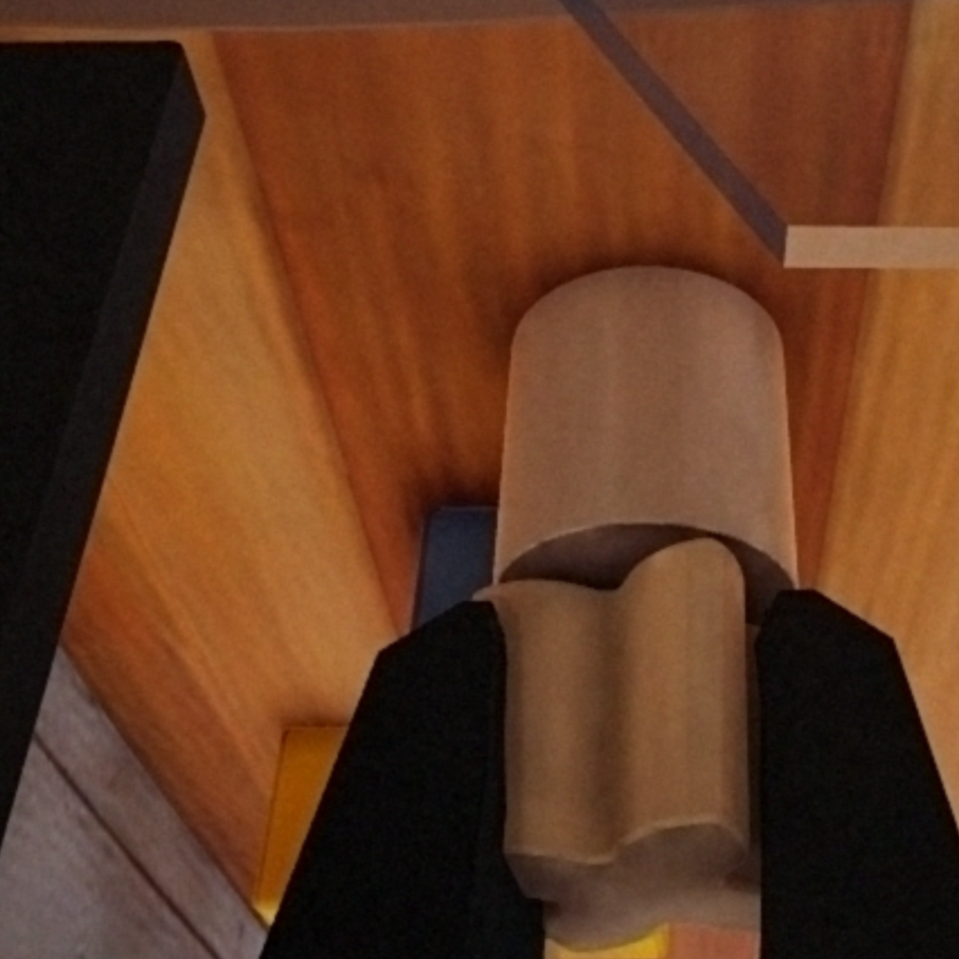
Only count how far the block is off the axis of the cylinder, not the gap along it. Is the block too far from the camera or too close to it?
Too close to the camera, by 0.8 mm.
